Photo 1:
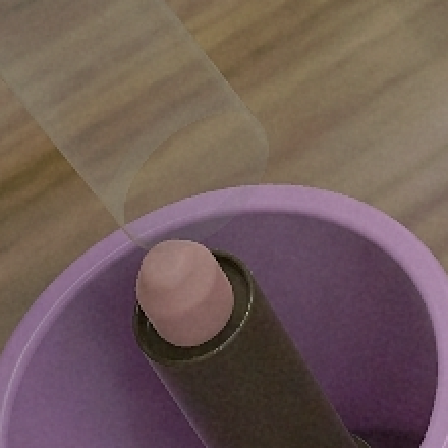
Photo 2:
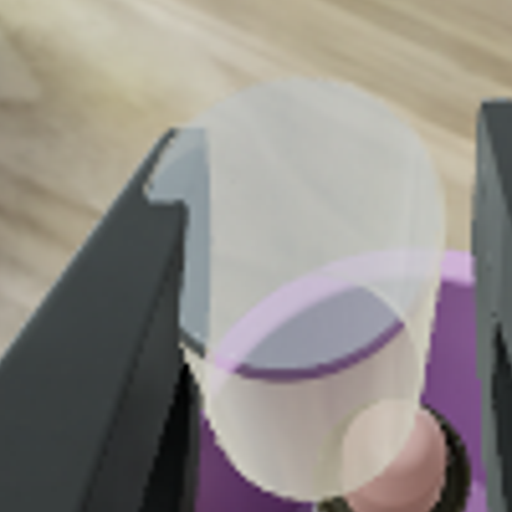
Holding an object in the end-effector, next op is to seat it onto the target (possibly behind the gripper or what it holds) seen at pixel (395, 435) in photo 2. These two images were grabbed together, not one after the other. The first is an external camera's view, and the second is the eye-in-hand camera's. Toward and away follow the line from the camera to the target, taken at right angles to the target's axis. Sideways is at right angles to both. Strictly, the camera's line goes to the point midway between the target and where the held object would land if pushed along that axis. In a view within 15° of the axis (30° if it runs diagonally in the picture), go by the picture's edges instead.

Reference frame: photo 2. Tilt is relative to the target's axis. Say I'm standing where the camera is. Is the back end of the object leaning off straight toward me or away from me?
Toward
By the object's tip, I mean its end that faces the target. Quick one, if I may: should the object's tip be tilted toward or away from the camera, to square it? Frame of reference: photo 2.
Toward
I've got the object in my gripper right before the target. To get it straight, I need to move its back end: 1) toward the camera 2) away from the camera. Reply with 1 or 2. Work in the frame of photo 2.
2
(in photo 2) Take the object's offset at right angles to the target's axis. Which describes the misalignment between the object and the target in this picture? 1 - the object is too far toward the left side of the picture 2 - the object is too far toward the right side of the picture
1
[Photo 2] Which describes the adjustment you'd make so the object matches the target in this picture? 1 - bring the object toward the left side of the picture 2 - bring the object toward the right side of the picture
2
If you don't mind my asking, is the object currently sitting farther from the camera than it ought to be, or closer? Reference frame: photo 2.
farther
